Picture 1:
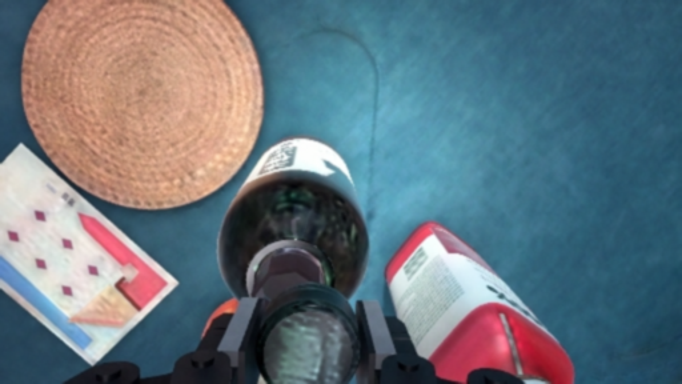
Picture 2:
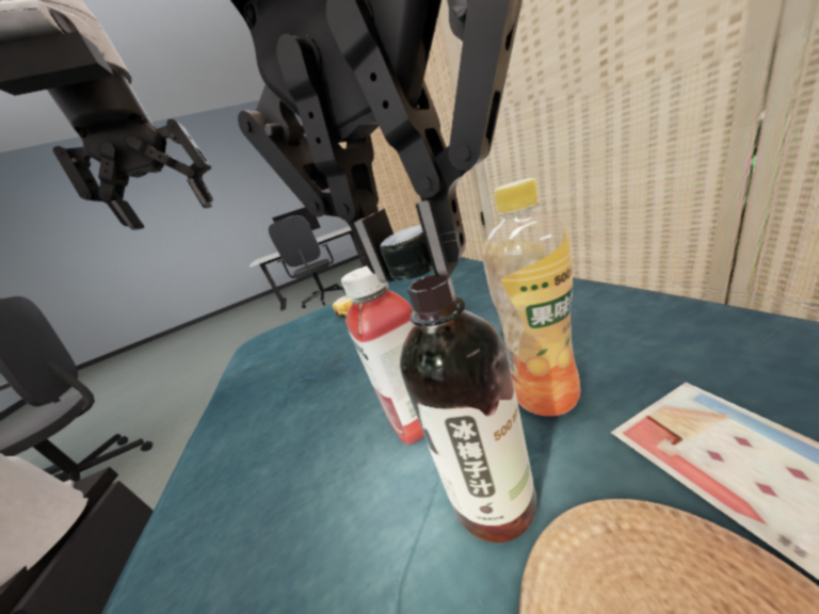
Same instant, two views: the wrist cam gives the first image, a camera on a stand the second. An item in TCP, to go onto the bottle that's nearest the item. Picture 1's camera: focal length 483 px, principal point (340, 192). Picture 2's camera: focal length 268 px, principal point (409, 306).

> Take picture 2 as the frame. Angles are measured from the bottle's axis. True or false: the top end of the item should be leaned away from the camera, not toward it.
True

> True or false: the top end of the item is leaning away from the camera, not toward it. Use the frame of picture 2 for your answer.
False

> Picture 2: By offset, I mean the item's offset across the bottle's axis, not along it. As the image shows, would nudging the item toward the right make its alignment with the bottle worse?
No

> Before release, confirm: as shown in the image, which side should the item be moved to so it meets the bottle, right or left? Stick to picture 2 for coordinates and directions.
Right

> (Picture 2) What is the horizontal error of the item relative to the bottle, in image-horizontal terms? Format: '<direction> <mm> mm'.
left 4 mm

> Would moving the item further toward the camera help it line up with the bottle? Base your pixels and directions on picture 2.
Yes

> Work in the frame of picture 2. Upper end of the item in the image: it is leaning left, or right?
left

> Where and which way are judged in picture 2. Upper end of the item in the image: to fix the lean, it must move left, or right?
right
